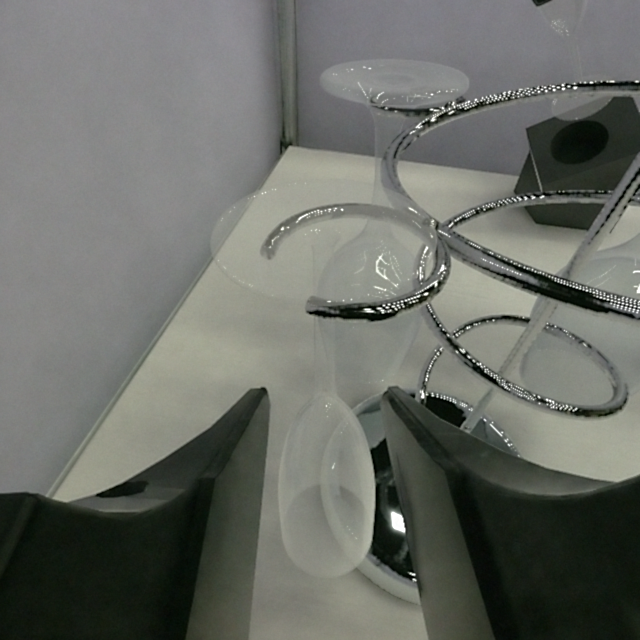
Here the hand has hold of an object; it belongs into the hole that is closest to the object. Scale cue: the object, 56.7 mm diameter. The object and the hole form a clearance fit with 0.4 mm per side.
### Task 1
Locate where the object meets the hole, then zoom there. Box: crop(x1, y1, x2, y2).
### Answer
crop(370, 0, 640, 270)
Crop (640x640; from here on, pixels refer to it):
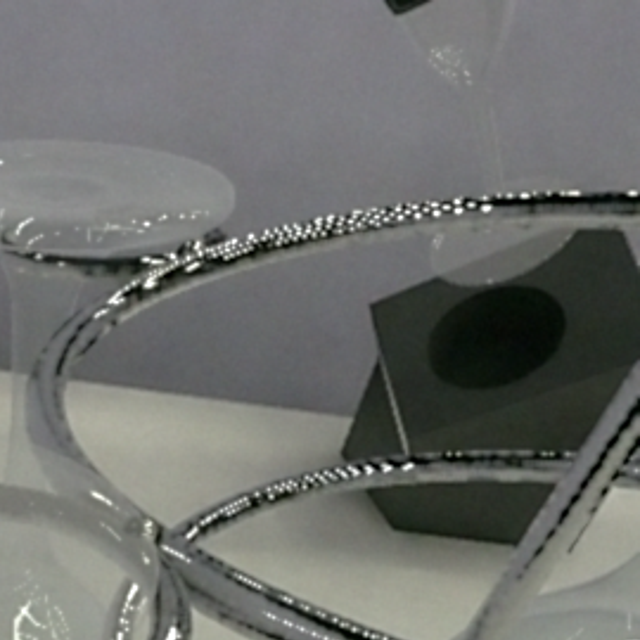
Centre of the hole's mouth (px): (493, 337)
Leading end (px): (503, 232)
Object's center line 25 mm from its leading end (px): (494, 187)
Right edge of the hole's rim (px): (565, 320)
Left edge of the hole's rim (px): (426, 352)
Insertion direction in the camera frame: [0.53, 0.30, 0.79]
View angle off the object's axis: 47 degrees
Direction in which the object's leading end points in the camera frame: [0.60, 0.38, 0.71]
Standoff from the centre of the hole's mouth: 54.5 mm
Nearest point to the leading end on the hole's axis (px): (489, 257)
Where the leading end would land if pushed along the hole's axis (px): (506, 314)
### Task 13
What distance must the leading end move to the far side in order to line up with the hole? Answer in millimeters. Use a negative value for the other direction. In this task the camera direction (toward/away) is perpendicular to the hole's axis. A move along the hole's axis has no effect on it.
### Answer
-11.5
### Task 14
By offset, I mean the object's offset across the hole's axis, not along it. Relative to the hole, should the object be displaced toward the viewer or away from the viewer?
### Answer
Toward the viewer
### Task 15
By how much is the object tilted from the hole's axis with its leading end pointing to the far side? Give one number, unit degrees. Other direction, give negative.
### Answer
-5
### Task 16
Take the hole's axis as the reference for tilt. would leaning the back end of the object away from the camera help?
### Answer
no
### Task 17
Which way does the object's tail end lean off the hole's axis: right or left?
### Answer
Left
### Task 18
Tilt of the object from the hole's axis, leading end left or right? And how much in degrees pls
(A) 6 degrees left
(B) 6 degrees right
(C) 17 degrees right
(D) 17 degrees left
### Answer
B
